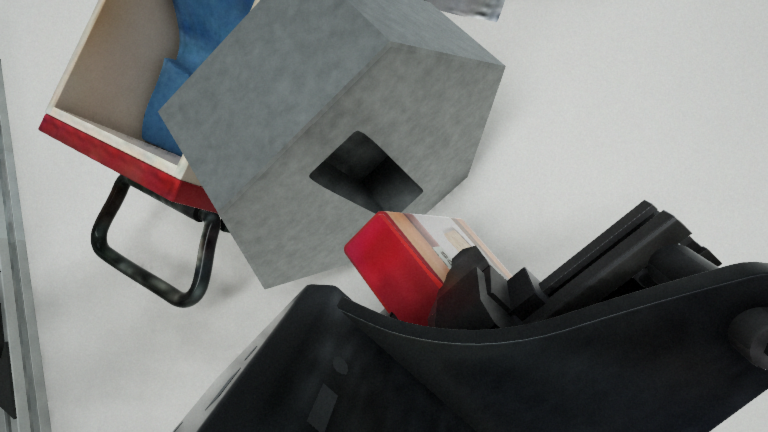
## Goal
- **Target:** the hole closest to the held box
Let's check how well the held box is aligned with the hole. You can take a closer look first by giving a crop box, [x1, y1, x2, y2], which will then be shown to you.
[230, 20, 550, 340]
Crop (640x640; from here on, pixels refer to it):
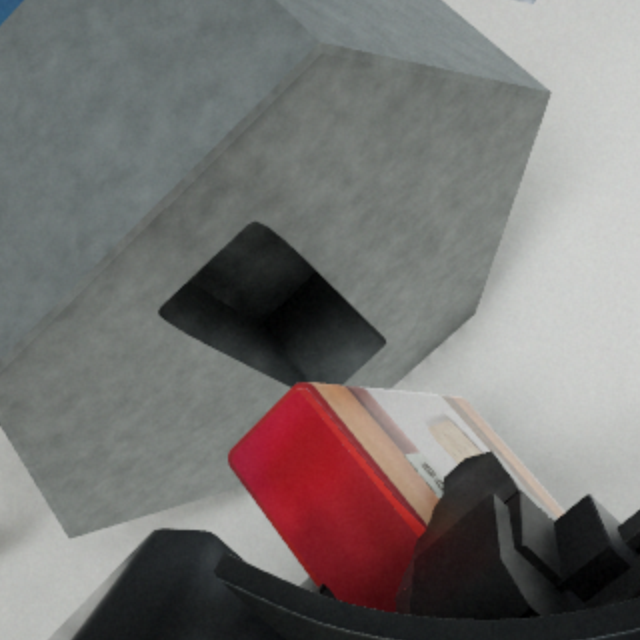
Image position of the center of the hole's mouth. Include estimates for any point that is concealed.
(297, 331)
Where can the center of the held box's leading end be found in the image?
(366, 418)
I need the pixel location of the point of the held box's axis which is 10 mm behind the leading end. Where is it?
(401, 461)
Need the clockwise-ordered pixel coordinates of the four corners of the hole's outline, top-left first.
(151, 316), (257, 214), (391, 340), (322, 403)
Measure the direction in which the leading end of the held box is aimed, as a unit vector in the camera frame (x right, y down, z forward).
[-0.59, -0.73, 0.34]
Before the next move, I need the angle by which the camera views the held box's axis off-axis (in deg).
74 degrees
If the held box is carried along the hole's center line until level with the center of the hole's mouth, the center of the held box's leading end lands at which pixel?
(283, 318)
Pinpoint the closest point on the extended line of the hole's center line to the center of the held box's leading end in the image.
(376, 427)
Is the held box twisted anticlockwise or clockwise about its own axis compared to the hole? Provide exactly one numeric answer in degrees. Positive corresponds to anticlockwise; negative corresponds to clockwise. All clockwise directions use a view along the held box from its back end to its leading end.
11
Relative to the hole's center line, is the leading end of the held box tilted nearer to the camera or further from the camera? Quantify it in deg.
nearer, 2 degrees
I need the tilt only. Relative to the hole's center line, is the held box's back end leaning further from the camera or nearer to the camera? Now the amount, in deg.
further, 2 degrees
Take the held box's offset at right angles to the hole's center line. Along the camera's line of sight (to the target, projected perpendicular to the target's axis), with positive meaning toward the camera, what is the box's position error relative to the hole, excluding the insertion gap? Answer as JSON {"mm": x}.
{"mm": 8.3}
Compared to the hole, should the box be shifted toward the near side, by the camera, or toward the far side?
Toward the far side, 8.3 mm.
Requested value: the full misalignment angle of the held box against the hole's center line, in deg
2 degrees
